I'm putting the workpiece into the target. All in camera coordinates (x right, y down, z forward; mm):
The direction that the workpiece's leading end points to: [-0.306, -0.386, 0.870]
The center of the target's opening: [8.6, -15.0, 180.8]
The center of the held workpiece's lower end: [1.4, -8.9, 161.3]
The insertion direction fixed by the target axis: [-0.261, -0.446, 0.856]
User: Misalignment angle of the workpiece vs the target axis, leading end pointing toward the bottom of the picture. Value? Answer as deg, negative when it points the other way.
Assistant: 3.4
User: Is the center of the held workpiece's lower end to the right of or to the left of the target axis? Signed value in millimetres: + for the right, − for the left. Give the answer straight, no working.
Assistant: -12.2
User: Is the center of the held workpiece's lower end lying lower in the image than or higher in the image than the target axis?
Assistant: Higher
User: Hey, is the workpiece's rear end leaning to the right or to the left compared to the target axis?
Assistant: Right
